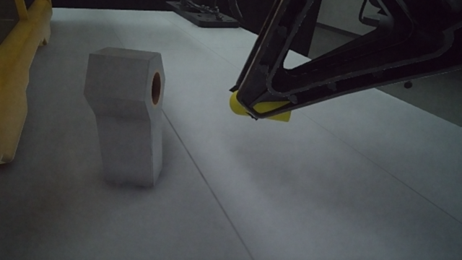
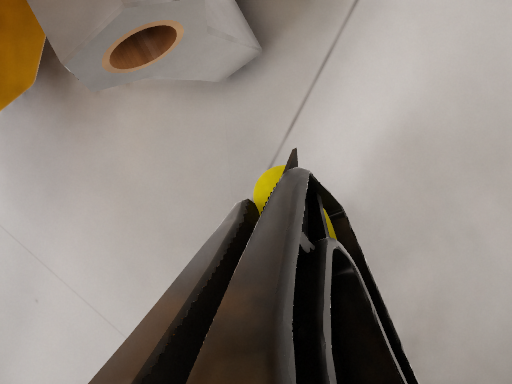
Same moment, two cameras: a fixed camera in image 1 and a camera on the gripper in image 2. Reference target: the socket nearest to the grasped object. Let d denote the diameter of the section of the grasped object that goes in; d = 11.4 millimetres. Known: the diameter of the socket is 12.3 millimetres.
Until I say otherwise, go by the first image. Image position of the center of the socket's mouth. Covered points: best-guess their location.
[156, 88]

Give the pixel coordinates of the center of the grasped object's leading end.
[229, 101]

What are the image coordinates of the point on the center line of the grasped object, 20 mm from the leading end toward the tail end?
[278, 105]

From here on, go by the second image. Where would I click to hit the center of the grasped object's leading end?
[272, 167]

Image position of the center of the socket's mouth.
[144, 48]

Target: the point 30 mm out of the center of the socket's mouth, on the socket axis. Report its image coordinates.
[230, 205]

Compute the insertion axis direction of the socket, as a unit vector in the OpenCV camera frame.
[-0.48, -0.88, 0.01]

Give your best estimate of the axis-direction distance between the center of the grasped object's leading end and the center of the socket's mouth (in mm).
28 mm

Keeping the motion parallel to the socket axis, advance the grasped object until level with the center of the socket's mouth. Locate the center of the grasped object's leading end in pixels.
[193, 24]

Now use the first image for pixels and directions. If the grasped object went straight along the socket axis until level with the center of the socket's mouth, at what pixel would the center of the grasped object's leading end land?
[162, 94]

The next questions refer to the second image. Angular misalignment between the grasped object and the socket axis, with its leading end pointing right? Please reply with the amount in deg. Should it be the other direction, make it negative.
6

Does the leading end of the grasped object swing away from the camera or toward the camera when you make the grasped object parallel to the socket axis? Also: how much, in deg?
Toward, 1°
